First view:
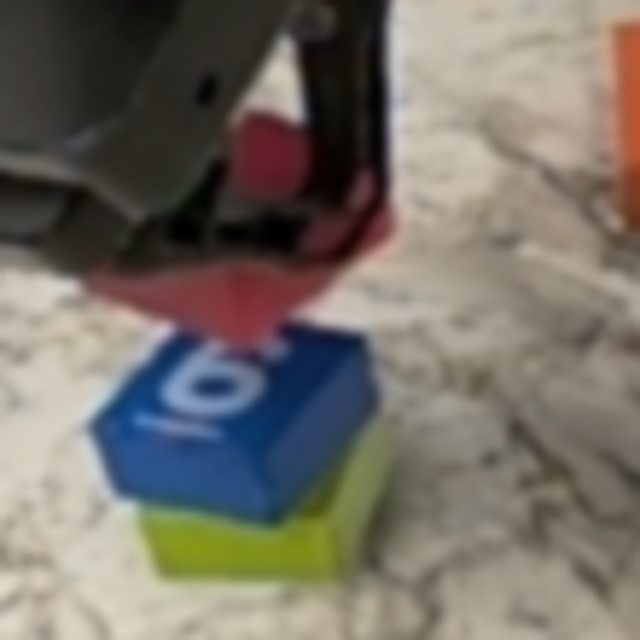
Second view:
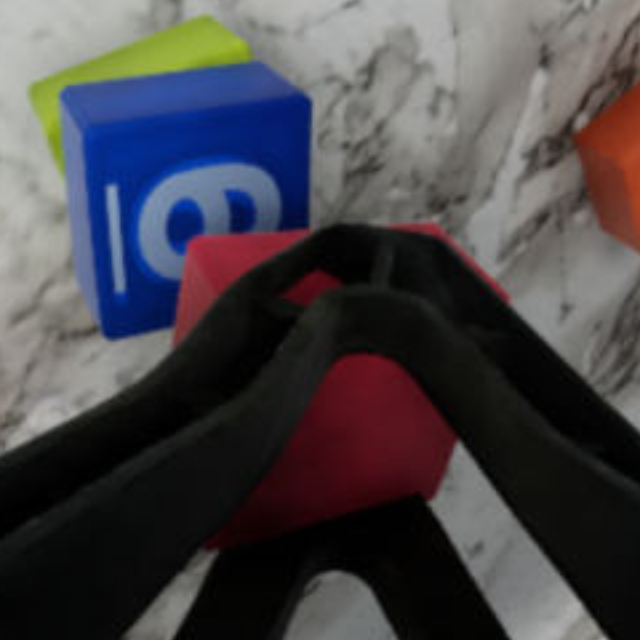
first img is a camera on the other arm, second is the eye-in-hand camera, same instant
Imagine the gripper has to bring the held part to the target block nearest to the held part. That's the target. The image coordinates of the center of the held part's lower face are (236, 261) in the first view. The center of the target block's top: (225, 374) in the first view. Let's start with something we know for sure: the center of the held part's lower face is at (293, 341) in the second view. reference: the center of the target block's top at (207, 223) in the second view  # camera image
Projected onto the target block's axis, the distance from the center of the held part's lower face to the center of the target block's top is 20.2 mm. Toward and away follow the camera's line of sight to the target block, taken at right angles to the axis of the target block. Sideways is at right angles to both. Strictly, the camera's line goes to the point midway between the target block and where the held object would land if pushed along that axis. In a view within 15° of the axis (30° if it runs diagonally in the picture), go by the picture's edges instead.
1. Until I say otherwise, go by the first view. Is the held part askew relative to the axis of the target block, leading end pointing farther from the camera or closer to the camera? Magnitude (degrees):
4.7 degrees farther
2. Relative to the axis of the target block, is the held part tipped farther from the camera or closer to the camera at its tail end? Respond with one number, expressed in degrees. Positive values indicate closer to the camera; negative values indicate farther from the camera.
4.7
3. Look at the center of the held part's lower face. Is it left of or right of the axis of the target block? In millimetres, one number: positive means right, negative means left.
5.4
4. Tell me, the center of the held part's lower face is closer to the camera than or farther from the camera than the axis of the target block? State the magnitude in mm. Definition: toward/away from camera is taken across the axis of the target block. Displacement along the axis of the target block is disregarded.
1.9 mm closer
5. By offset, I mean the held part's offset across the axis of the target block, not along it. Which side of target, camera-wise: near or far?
Near.
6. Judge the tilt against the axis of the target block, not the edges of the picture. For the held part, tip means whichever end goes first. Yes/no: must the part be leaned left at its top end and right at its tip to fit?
yes
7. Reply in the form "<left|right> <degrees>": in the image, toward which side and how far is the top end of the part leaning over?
right 2.7
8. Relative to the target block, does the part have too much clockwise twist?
Yes.
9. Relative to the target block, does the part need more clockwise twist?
No.
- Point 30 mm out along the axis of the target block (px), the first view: (178, 209)
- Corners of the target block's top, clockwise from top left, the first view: (197, 301), (372, 329), (257, 458), (79, 425)
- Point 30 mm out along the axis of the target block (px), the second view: (316, 356)
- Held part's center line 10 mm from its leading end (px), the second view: (332, 399)
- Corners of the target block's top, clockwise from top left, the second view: (82, 128), (316, 93), (311, 297), (103, 347)
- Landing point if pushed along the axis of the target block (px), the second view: (224, 255)
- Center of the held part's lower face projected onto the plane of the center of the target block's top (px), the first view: (265, 370)
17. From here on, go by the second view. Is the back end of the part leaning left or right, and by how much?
Left, 4.1°
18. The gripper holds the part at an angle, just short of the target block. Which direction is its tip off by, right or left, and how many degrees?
Right, 4.1 degrees
